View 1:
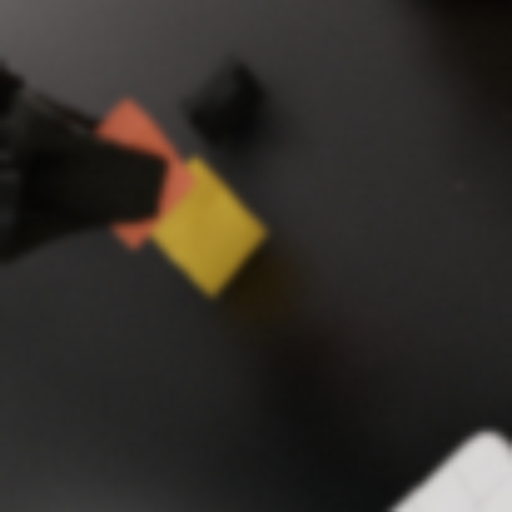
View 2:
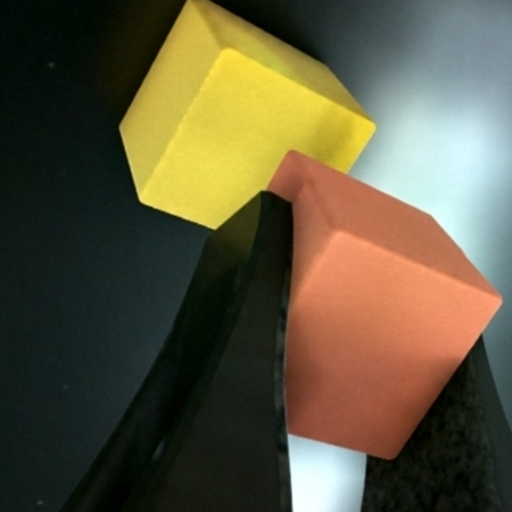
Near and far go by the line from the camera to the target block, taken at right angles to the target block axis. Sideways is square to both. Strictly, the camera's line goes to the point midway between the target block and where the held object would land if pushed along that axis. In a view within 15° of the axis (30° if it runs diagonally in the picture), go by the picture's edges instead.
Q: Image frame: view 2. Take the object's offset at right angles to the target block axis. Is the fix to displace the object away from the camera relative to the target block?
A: No
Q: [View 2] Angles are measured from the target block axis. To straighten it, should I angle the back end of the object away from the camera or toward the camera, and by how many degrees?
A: Away from the camera, 6 degrees
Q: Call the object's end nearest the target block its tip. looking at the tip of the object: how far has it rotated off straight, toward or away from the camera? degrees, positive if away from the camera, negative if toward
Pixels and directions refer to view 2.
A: +6°
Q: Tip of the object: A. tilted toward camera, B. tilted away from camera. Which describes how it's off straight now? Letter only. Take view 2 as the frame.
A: B
